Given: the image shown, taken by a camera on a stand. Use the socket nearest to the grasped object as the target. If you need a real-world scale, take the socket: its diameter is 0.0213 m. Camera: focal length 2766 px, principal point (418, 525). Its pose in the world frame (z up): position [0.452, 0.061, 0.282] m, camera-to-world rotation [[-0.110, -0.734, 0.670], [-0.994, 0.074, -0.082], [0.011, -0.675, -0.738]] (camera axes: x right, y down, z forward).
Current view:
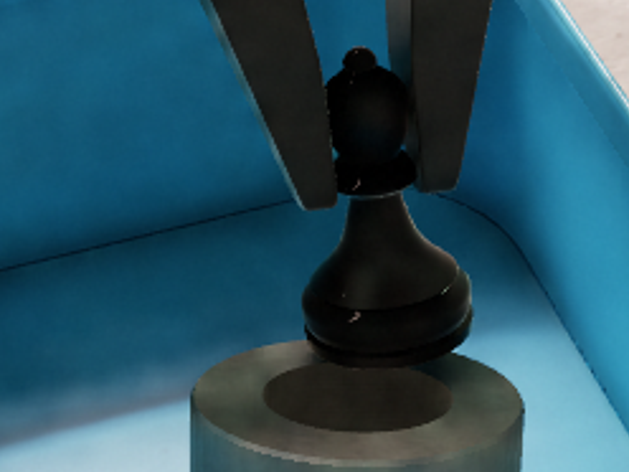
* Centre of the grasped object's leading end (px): (390, 333)
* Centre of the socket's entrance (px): (357, 395)
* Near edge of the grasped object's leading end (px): (390, 372)
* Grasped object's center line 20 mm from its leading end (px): (372, 173)
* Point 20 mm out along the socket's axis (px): (363, 224)
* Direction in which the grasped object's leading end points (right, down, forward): [0.10, 0.86, 0.50]
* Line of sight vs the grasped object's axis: 64°
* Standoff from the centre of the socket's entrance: 2 mm
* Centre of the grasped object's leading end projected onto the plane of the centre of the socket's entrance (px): (389, 351)
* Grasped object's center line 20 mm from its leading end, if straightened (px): (396, 167)
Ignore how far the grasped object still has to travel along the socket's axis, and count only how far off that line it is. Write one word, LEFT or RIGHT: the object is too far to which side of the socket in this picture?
RIGHT
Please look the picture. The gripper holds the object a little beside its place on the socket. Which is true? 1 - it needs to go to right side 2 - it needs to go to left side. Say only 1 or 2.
2
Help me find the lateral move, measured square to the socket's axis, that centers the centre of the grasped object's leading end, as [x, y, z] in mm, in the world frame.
[-12.5, 4.9, 5.6]
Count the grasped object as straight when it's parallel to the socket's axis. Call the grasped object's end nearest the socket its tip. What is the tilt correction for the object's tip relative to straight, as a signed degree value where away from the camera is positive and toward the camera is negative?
-6°
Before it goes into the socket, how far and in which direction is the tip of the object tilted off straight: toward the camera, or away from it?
6° away from the camera
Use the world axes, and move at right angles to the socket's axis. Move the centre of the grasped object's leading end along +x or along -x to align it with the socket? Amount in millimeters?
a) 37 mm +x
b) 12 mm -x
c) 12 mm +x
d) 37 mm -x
b
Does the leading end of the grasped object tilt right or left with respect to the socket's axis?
Right
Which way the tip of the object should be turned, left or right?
It should be turned to the left.
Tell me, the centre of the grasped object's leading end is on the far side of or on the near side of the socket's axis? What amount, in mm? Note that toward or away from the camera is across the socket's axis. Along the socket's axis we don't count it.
14 mm to the far side
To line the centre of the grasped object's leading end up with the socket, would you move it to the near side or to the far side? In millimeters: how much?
14 mm to the near side
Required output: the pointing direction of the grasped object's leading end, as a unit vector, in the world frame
[-0.30, -0.07, -0.95]
